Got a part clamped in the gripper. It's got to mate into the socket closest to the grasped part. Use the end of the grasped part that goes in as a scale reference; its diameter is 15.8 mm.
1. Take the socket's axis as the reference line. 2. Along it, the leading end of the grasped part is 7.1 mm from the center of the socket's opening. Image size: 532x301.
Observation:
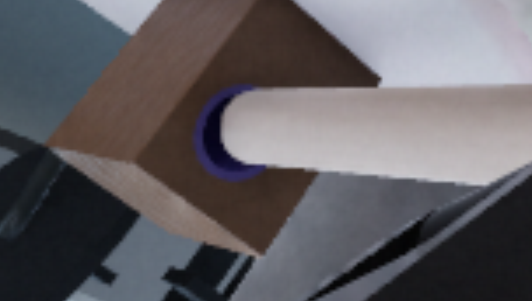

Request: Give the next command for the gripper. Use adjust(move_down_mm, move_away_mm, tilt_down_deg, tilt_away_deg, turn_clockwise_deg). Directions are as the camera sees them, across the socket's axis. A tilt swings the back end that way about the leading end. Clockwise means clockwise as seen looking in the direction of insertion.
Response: adjust(1.8, 1.1, 2, 8, 0)

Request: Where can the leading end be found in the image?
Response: x=253, y=126

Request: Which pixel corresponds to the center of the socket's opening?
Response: x=239, y=132

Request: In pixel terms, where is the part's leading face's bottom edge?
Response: x=246, y=161

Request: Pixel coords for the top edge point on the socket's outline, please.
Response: x=248, y=94

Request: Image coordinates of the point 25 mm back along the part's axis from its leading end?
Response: x=299, y=128

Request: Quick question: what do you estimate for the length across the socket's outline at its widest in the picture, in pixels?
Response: 80

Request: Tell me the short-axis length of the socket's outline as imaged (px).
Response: 70

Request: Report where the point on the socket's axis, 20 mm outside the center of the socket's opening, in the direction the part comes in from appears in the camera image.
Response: x=286, y=139

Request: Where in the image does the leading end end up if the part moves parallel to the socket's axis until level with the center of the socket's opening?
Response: x=237, y=123
